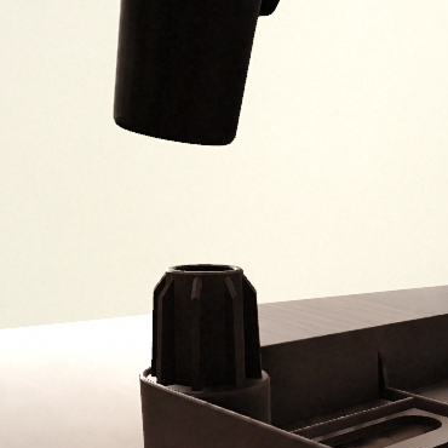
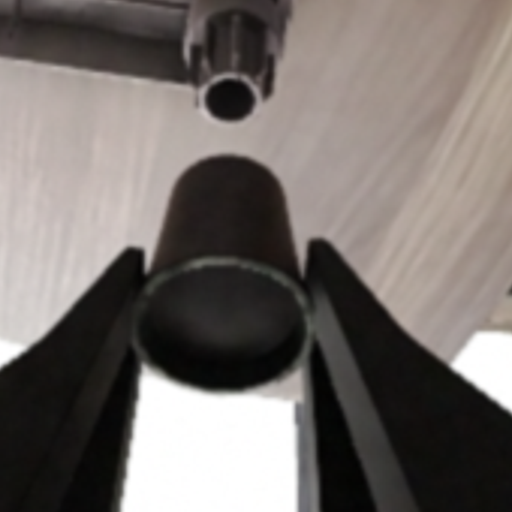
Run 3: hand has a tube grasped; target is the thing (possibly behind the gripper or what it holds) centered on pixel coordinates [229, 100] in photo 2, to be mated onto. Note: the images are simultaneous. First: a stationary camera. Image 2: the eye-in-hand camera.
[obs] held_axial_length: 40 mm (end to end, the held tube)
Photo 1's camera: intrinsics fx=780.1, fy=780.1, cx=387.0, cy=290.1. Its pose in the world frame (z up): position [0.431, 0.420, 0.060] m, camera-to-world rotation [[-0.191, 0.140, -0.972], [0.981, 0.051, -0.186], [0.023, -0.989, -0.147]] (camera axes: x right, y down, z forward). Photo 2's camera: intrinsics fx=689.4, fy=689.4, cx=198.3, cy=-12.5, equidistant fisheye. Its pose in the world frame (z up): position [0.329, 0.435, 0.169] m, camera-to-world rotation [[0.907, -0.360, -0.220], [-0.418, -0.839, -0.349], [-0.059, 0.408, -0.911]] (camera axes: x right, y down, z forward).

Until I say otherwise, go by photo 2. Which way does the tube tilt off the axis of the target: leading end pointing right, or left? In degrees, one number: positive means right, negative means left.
0
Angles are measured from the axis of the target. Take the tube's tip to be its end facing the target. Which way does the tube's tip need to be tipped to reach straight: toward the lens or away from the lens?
Toward the lens, by 13°.
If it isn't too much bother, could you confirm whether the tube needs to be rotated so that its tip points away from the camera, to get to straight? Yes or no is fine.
No
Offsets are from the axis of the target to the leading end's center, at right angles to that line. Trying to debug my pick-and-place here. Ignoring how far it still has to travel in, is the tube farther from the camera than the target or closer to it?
Farther
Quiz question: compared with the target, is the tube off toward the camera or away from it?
Away from it
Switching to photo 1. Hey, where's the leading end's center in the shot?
(174, 134)
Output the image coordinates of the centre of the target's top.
(205, 267)
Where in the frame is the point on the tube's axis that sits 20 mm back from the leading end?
(188, 25)
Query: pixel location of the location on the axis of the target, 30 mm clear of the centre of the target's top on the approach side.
(203, 105)
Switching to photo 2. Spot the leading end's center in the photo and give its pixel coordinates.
(227, 202)
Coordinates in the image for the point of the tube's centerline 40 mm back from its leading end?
(222, 333)
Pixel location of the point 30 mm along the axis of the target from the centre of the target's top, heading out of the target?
(226, 189)
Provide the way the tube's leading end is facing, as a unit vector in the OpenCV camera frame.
[0.06, -0.20, 0.98]
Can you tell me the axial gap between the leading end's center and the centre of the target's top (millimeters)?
25 mm
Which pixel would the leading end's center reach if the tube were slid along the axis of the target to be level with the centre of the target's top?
(230, 129)
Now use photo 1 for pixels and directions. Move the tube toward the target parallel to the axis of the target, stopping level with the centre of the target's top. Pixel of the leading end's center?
(176, 264)
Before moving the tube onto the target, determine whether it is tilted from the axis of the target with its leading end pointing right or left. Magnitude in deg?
left, 8 degrees
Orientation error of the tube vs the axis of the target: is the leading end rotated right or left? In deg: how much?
left, 8 degrees
